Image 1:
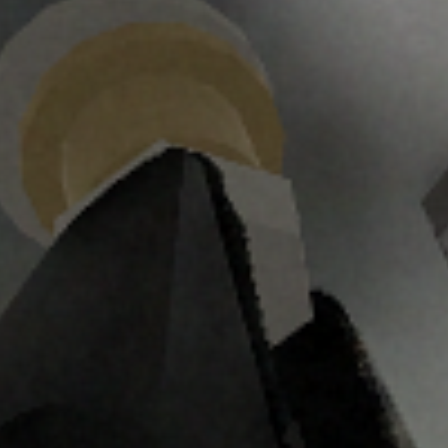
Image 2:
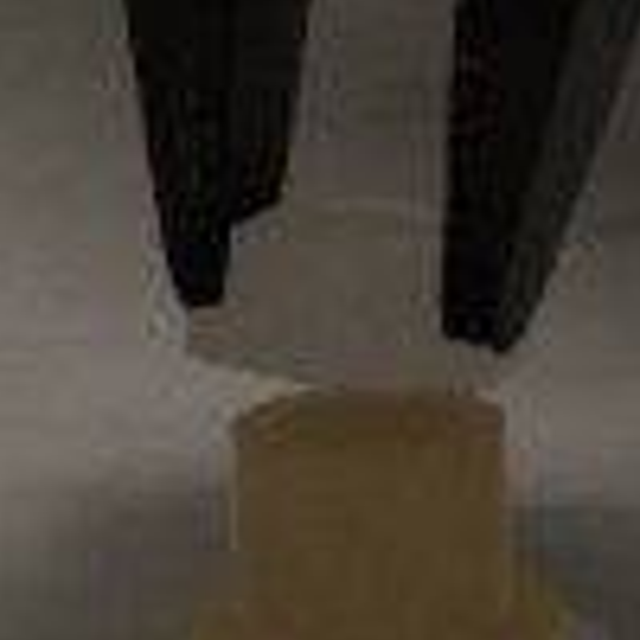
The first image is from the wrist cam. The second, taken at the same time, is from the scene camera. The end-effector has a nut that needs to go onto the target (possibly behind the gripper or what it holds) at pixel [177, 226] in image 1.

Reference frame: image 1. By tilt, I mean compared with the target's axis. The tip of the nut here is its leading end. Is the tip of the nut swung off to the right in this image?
Yes.
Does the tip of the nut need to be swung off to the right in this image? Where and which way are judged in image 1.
No.
